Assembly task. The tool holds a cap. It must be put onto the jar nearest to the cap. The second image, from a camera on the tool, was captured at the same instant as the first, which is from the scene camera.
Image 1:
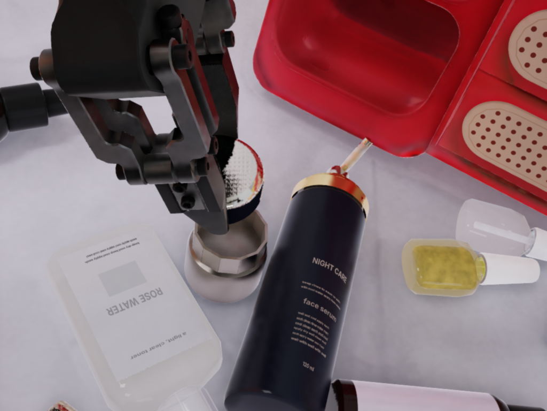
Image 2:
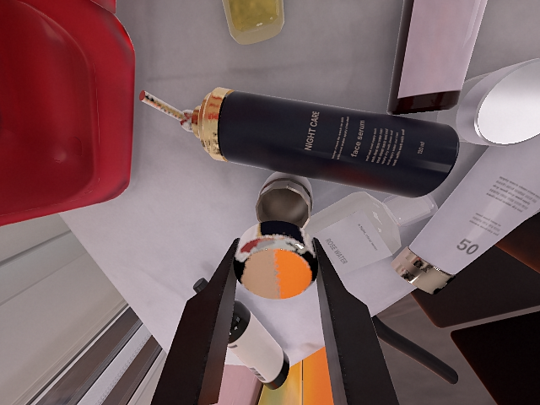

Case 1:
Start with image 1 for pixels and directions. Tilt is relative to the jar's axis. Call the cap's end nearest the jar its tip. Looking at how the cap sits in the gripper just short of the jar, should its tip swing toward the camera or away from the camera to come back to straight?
Its tip should swing 7° toward the camera.

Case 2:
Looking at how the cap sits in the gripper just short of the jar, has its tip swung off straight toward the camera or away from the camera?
Its tip has swung 7° away from the camera.

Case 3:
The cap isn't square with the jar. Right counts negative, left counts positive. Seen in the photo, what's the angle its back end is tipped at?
4°

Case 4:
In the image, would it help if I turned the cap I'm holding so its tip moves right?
No

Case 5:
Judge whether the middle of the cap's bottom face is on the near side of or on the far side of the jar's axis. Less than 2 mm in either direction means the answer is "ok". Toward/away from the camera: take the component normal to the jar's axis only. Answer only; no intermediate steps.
ok

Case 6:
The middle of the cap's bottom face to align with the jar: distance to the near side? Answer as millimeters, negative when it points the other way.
0.5
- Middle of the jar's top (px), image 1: (231, 228)
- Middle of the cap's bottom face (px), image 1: (217, 187)
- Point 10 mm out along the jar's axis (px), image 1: (234, 215)
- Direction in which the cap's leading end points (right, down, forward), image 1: [-0.10, 0.55, 0.83]
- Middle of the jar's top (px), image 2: (282, 212)
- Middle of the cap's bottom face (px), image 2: (275, 252)
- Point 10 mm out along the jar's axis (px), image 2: (280, 220)
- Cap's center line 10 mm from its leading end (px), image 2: (275, 267)
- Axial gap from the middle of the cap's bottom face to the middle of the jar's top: 26.9 mm
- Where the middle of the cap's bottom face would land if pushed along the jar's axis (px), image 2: (281, 225)
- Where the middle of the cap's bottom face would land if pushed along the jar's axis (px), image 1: (211, 224)

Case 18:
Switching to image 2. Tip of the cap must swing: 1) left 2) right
2

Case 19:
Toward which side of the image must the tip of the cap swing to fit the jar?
Right
